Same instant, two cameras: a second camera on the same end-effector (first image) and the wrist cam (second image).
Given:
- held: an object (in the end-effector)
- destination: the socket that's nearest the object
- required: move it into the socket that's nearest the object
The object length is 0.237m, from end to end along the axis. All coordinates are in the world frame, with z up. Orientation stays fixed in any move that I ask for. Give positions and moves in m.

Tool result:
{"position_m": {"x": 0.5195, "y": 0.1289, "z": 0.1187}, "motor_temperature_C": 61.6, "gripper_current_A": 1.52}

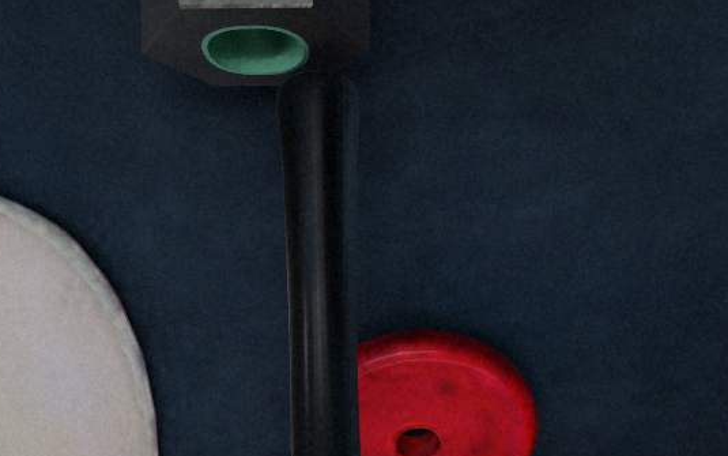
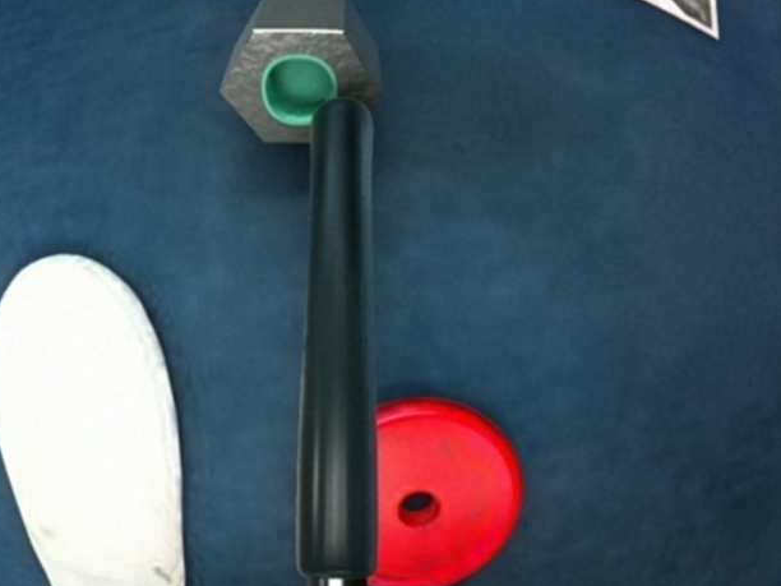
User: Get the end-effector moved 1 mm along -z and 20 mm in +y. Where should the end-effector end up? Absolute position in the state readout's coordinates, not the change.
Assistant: {"x": 0.5195, "y": 0.1489, "z": 0.1177}
